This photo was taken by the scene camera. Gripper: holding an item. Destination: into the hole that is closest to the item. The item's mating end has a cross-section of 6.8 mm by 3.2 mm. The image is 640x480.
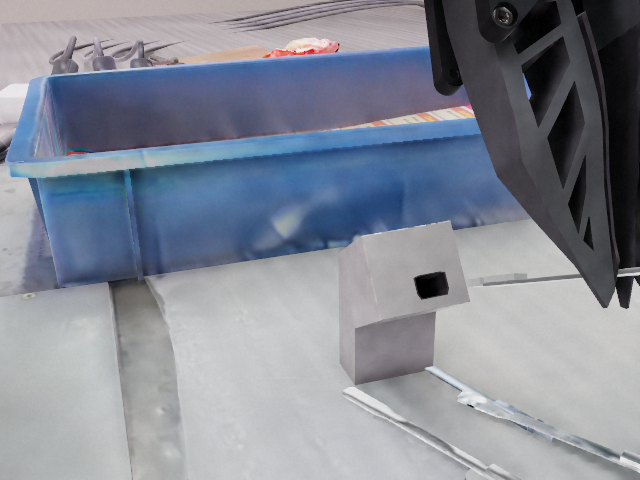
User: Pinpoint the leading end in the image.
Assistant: (473, 283)

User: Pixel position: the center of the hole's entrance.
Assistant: (431, 285)

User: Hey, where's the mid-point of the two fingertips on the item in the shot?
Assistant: (617, 295)

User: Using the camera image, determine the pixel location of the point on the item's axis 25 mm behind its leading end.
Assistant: (510, 279)

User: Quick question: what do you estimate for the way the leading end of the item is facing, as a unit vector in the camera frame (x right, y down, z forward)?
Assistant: [-0.25, 0.10, 0.96]

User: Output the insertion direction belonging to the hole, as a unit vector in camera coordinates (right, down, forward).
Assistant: [-0.22, 0.20, 0.96]

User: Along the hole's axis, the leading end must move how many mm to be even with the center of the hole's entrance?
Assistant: 27 mm

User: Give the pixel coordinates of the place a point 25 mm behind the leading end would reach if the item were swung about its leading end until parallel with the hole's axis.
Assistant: (507, 271)

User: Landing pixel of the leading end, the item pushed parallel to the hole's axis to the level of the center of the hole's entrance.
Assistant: (443, 293)

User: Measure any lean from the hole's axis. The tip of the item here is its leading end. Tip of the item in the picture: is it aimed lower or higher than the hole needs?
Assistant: higher

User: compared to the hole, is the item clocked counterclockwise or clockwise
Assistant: clockwise

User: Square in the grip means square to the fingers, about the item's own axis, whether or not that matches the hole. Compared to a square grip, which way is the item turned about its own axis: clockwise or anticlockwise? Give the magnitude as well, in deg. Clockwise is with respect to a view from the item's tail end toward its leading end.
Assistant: 4.5 deg clockwise

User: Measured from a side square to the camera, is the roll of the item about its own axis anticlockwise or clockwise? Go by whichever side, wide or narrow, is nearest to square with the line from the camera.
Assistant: clockwise

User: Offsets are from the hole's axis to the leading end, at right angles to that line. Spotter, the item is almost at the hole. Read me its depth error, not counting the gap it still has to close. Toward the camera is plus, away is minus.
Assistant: -3 mm

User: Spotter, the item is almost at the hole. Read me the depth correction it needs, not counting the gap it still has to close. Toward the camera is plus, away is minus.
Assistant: +3 mm

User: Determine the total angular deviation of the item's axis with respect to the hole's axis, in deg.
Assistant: 5.9

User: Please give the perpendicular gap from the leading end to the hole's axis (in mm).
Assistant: 5
